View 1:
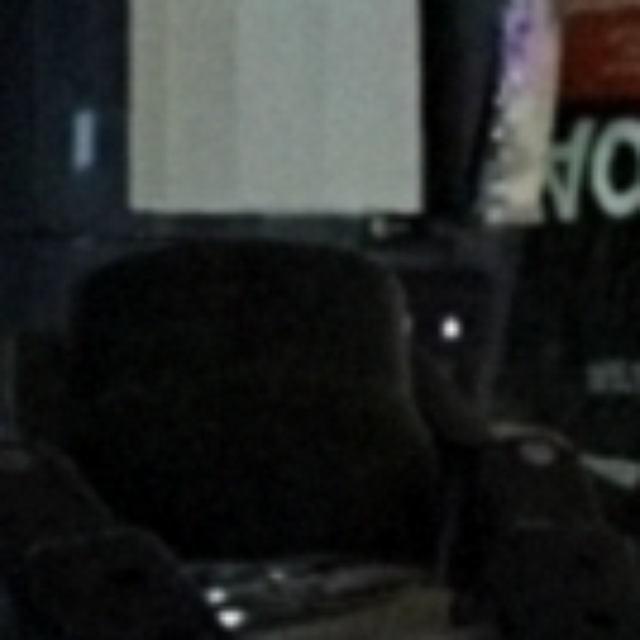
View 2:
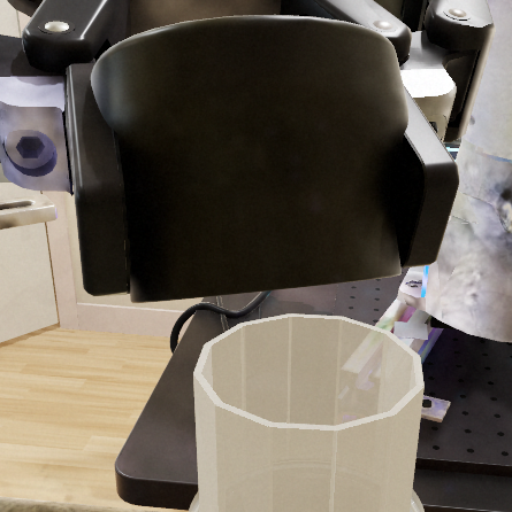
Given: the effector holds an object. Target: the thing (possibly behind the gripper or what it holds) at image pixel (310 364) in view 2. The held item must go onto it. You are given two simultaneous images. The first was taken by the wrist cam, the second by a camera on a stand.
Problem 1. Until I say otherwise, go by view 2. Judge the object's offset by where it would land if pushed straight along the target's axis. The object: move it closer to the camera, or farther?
Closer
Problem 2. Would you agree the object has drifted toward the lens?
No
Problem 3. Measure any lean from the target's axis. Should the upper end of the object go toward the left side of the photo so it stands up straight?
No
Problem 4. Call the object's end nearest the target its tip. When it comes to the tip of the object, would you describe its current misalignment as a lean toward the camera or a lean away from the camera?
Toward
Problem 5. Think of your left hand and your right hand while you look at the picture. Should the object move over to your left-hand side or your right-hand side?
It should move over to the right-hand side.
